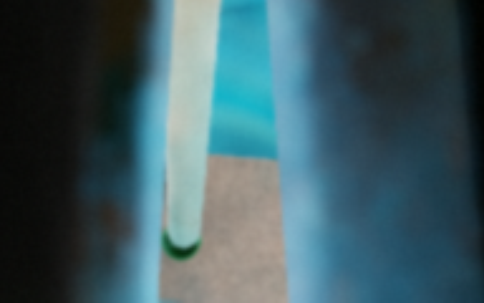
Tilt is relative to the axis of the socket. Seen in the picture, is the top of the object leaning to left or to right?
right

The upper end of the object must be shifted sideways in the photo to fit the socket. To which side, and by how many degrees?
Left, 4.2°

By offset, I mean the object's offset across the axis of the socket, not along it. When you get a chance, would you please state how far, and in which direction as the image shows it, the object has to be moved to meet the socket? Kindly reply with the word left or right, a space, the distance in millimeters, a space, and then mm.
left 2.6 mm

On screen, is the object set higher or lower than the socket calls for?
lower

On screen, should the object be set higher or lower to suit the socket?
higher

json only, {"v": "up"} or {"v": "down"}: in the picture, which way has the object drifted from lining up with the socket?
{"v": "down"}
